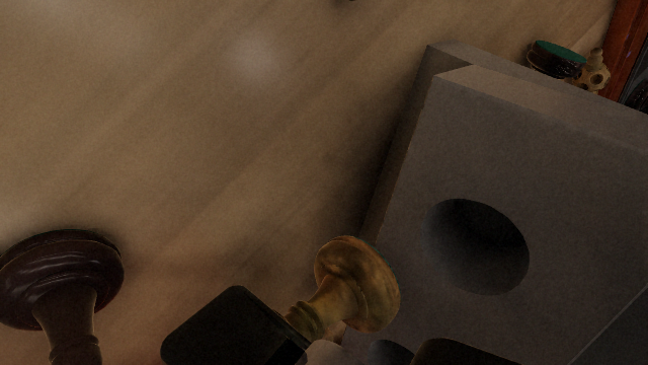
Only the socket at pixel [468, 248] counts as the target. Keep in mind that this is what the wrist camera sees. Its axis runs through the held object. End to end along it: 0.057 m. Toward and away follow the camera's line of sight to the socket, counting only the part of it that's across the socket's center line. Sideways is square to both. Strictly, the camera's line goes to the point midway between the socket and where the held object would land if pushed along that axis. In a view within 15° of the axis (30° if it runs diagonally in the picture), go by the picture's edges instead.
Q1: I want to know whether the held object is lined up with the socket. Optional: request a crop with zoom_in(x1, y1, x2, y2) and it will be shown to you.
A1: zoom_in(250, 25, 590, 365)
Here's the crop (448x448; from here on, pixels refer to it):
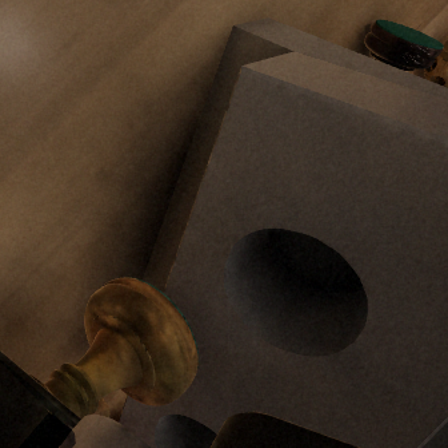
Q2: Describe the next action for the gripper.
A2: Tilt the held object's tail end 5.1 degrees right and 4.2 degrees toward the camera, pivoting on its leading end. Shift the held object 19 mm right and 22 mm toward the camera. Then guide it straight in.
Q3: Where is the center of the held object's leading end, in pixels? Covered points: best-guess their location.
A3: (149, 331)
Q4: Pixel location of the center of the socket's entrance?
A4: (288, 293)
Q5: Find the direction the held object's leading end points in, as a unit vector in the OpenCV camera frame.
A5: [0.70, -0.32, 0.64]
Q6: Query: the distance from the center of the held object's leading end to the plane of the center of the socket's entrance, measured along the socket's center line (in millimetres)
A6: 20
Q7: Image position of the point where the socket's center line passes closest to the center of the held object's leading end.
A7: (257, 337)
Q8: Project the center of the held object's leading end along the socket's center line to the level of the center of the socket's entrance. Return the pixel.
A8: (187, 294)
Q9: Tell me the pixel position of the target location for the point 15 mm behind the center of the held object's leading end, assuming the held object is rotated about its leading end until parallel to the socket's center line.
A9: (115, 364)
